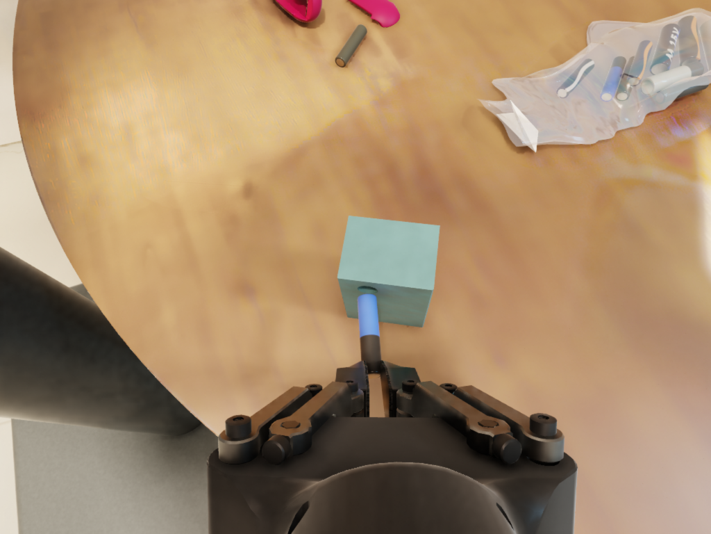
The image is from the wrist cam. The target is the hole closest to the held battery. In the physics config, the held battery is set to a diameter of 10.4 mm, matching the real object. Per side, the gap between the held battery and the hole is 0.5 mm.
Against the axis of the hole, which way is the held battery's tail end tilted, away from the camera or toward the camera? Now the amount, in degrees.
toward, 7°

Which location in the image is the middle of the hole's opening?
x=367, y=289

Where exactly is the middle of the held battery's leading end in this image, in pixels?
x=366, y=295

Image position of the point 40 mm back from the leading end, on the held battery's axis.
x=371, y=367

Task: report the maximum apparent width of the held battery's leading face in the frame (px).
19 px

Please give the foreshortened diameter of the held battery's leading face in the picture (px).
8 px

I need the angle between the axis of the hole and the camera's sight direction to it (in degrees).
70°

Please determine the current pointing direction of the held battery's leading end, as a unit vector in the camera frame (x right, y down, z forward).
[-0.05, -0.87, 0.49]

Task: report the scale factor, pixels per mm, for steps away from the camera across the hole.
0.6

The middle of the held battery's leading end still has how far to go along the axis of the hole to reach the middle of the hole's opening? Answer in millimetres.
3.5 mm

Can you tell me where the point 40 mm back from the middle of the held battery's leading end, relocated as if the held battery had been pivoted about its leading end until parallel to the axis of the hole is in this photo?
x=355, y=369

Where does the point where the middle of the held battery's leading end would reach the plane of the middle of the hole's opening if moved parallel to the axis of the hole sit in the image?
x=367, y=290
